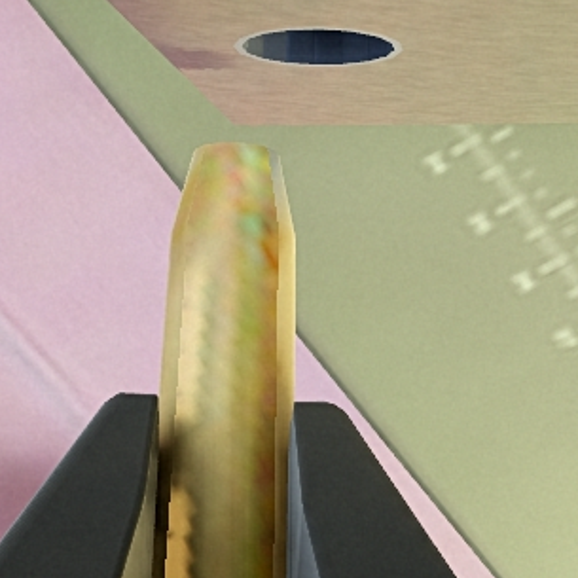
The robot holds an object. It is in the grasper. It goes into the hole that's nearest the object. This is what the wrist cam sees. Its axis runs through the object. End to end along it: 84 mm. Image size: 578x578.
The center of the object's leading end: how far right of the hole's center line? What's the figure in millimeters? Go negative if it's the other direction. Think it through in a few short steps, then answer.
Leading end at (236, 143), hole at (318, 47)
Gap along the axis ≈ 5.9 mm
Pushed straight in, it lands at (238, 60)
Its miss has a component of 78.9 px left
Scale that way ≈ 14.44 px/mm
Offset = 78.9 / 14.44 = 5.5 mm
So: -5.5

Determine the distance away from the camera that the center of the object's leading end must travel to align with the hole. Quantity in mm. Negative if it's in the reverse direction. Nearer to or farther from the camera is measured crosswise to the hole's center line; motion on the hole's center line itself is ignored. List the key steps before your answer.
Leading end at (236, 143), hole at (318, 47)
Gap along the axis ≈ 5.9 mm
Pushed straight in, it lands at (238, 60)
Its miss has a component of 15.0 px away from the camera
Scale that way ≈ 3.18 px/mm
Offset = 15.0 / 3.18 = 4.7 mm
So: -4.7

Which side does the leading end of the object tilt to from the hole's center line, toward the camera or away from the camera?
away

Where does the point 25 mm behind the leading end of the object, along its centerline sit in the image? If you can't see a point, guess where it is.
(221, 510)

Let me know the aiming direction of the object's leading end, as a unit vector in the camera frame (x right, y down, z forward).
[0.04, -0.95, 0.32]

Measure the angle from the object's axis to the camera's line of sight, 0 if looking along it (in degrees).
74 degrees

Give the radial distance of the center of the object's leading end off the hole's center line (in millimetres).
7.2 mm
